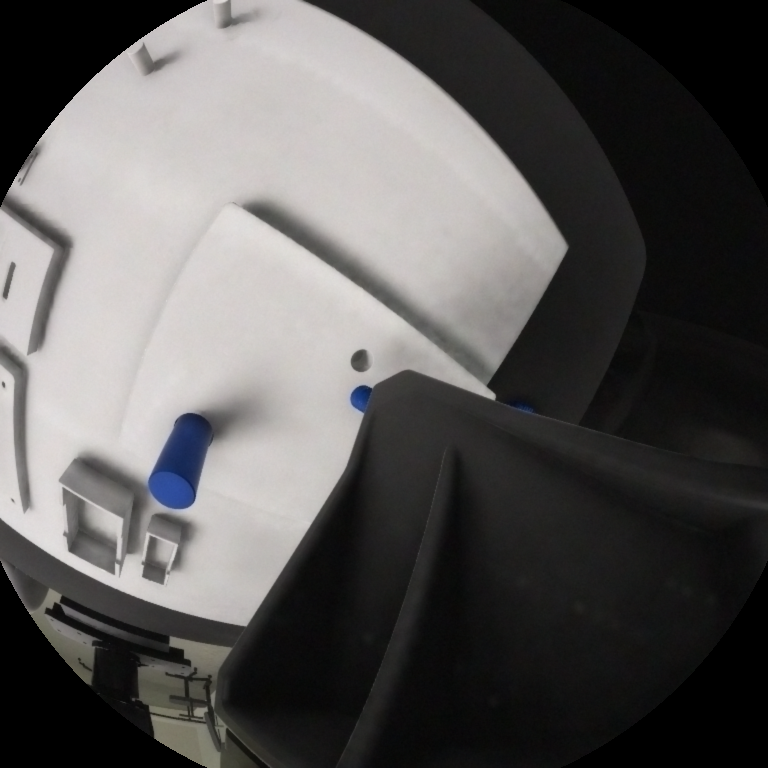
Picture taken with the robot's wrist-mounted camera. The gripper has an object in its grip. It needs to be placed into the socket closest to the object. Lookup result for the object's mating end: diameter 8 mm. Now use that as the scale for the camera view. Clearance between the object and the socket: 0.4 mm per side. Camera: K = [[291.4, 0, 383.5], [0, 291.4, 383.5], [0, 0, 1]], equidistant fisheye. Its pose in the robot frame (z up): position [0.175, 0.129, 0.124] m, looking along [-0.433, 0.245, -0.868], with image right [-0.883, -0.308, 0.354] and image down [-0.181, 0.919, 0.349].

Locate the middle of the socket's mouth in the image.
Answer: (362, 360)
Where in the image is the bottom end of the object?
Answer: (360, 396)
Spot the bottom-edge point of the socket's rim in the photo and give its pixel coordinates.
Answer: (362, 371)
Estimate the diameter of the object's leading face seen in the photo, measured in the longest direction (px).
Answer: 25 px
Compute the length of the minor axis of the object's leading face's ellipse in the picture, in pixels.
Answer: 21 px
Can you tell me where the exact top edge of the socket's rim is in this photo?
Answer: (362, 349)
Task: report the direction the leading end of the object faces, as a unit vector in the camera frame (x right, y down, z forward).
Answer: [-0.55, -0.24, 0.80]
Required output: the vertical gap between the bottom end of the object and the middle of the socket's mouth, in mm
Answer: 20.5 mm
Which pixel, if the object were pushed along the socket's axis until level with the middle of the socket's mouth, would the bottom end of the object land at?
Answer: (345, 376)
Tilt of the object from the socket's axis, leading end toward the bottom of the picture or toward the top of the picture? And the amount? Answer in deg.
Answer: Down, 5°
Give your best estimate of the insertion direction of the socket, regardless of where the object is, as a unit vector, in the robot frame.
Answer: [0.00, 0.00, -1.00]
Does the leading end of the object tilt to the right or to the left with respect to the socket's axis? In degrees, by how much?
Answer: Left, 13°
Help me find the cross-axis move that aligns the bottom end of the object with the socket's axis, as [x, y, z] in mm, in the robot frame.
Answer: [-4.7, -7.4, 0.0]
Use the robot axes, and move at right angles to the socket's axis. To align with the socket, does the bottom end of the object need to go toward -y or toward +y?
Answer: -y
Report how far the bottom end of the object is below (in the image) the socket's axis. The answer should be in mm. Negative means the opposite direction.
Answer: +5.4
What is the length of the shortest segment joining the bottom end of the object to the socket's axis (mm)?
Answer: 8.7 mm
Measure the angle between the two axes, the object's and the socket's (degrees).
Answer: 14°
